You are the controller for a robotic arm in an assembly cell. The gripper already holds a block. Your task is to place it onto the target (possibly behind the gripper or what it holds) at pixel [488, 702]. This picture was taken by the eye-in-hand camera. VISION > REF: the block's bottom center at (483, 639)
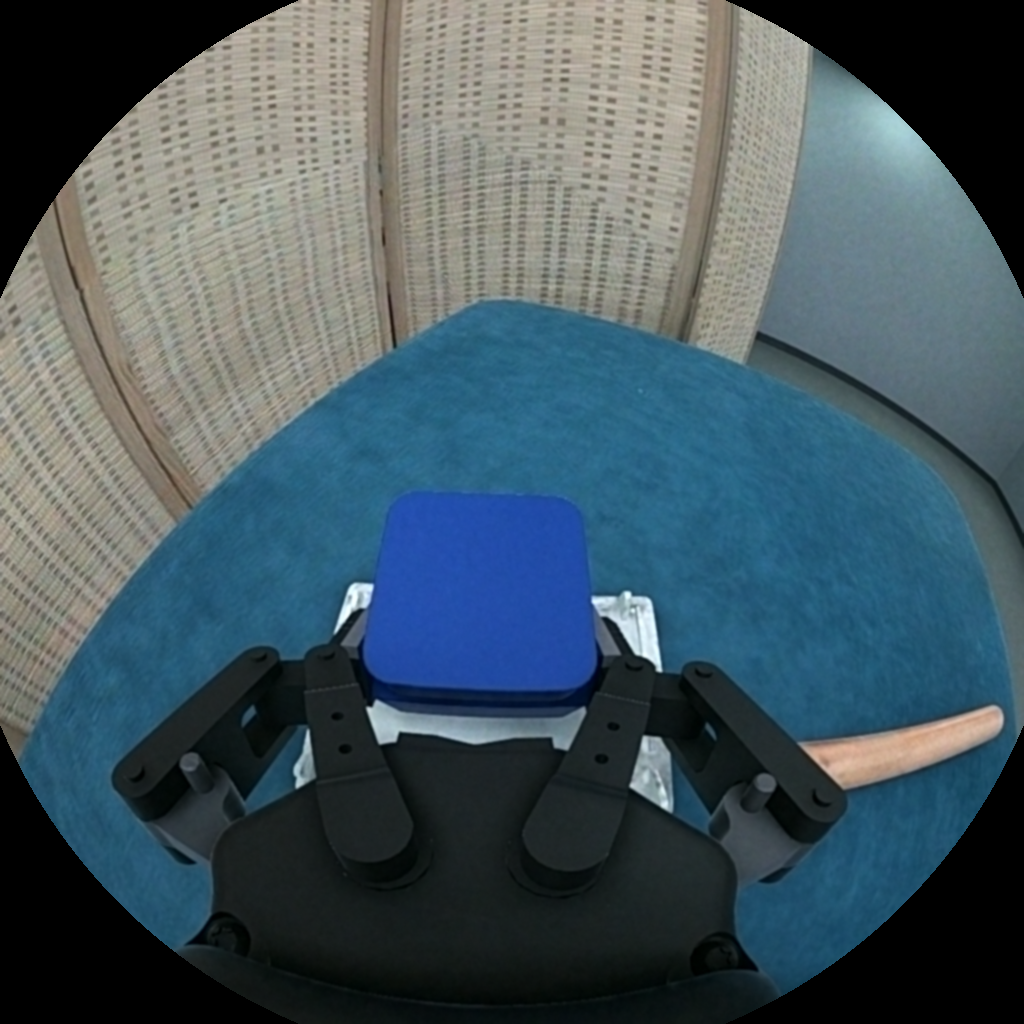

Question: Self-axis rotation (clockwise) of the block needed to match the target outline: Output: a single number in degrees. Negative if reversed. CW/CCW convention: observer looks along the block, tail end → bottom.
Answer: 2
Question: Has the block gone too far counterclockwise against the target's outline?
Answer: Yes
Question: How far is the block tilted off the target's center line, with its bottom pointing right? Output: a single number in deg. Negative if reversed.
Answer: -1
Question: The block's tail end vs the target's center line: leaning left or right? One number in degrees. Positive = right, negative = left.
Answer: 1
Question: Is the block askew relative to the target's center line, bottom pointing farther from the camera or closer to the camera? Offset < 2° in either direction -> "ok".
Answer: Farther
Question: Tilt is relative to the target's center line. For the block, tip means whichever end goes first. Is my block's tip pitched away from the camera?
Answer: Yes.
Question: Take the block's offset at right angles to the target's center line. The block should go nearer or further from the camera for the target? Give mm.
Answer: Nearer, 24.9 mm.
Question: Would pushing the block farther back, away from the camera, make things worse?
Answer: Yes
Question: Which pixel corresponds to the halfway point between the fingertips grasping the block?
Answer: (482, 626)
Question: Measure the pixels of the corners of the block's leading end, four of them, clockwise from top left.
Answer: (414, 566), (557, 571), (565, 717), (397, 711)
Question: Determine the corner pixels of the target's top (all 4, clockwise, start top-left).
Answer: (343, 579), (651, 595), (675, 817), (295, 793)
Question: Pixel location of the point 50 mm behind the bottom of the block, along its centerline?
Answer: (482, 590)
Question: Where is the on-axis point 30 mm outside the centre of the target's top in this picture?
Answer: (486, 683)
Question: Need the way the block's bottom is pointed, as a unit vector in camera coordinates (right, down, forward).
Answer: [-0.06, 0.58, 0.81]
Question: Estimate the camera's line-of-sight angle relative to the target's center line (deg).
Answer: 12°
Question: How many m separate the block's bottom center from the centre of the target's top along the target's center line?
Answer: Hard to tell from nearly end-on: about 0.0000 to 0.0100 m. A look from the side would settle it.
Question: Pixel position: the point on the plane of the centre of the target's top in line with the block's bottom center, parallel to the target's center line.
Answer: (483, 645)
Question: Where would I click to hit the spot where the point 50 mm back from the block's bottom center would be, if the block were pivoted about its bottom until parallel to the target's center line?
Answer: (478, 575)
